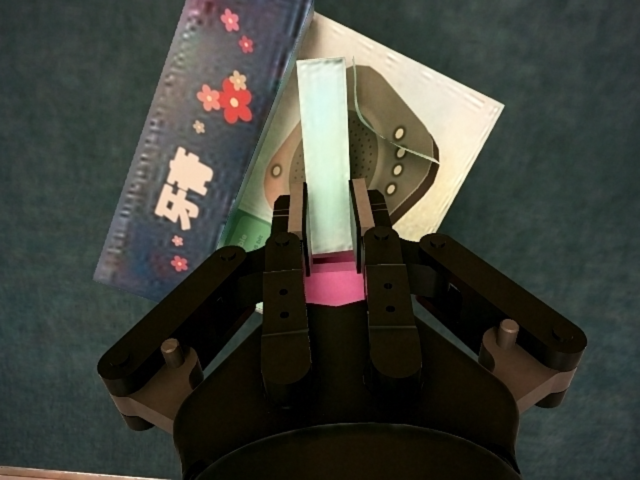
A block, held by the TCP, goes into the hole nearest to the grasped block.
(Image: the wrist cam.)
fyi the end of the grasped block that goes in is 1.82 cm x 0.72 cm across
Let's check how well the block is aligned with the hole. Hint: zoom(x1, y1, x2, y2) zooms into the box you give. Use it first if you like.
zoom(230, 100, 430, 300)
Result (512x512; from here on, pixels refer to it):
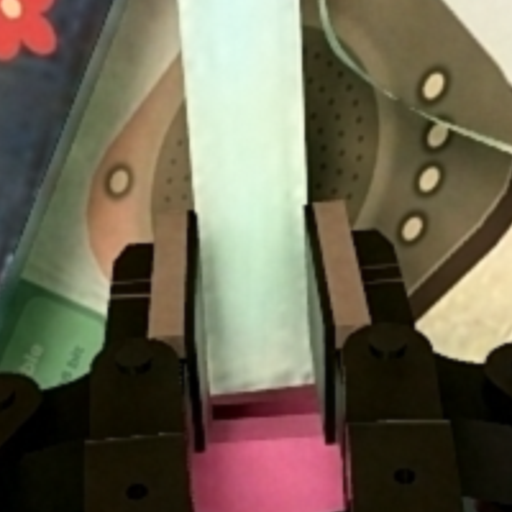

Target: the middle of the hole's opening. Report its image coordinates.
(266, 409)

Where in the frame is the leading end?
(260, 384)

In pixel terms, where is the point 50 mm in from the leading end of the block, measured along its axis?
(241, 94)

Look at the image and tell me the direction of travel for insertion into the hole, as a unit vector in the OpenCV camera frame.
[0.06, 0.96, 0.27]

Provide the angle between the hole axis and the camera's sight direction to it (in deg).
72 degrees

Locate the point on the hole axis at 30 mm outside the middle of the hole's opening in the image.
(256, 245)

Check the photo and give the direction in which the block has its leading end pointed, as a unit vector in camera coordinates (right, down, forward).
[0.07, 0.93, 0.37]

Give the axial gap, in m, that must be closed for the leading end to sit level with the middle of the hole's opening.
0.0069 m

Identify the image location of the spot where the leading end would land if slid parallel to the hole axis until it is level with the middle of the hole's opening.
(263, 422)

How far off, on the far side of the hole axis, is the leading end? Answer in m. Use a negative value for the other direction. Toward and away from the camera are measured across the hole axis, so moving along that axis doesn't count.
-0.0072

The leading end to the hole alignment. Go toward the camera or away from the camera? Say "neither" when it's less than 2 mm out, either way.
Away

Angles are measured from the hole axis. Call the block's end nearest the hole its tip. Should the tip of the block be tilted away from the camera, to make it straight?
No

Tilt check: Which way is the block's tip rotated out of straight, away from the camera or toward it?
The tip is rotated 6° away from the camera.

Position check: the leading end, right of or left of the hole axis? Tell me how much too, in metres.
Left, 0.0007 m

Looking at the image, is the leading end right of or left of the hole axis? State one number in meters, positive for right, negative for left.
-0.0007

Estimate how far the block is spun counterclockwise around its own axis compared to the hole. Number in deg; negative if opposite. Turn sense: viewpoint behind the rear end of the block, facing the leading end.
1

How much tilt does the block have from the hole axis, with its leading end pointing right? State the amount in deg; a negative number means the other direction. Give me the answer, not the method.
0
